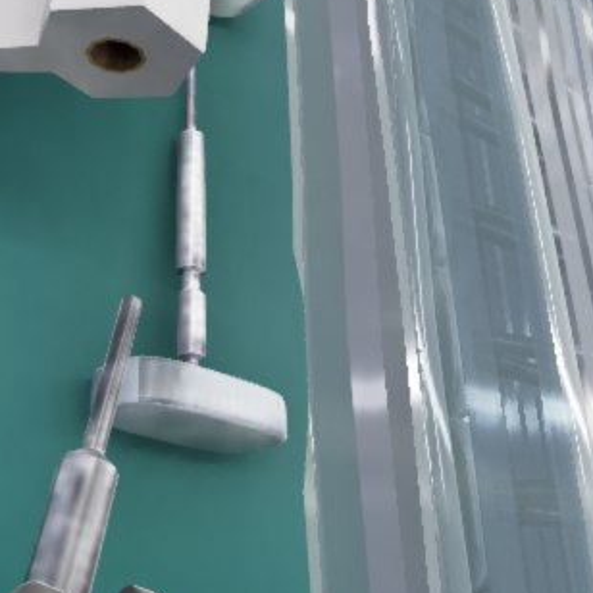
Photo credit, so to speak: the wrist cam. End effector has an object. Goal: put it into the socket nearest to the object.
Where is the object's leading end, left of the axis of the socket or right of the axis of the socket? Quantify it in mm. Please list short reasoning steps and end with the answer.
Leading end at (133, 298), socket at (115, 56)
Gap along the axis ≈ 33.1 mm
Pushed straight in, it lands at (161, 52)
Its miss has a component of 45.2 px right
Scale that way ≈ 7.66 px/mm
Offset = 45.2 / 7.66 = 5.9 mm
Answer: Right, 5.9 mm
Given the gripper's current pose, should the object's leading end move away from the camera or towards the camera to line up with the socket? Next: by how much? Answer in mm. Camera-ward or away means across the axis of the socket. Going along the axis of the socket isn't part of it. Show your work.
Leading end at (133, 298), socket at (115, 56)
Gap along the axis ≈ 33.1 mm
Pushed straight in, it lands at (161, 52)
Its miss has a component of 9.2 px towards the camera
Scale that way ≈ 4.42 px/mm
Offset = 9.2 / 4.42 = 2.1 mm
Answer: Away, 2.1 mm
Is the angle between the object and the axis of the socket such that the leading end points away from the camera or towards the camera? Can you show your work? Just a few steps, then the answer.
If it were straight, the object would be seen about 72° from end-on
It's seen about 59° from end-on
Its back end leans 72 - 59 = 13° towards the camera, so its leading end points away from the camera
Answer: Away
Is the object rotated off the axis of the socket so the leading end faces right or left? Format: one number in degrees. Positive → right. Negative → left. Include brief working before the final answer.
Leading end at (133, 298)
20 mm back along its center line: (86, 475)
If it were straight, that would be at (110, 492)
The difference has a component of 27.0 px left
At about 10.35 px/mm, that's 27.0 / 10.35 = 2.6 mm
Its back end leans asin(2.6 / 20) = 7° that way, so its leading end points right
Answer: 7
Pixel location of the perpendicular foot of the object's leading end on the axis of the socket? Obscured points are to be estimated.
(79, 297)
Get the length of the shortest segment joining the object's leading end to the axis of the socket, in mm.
6.3 mm
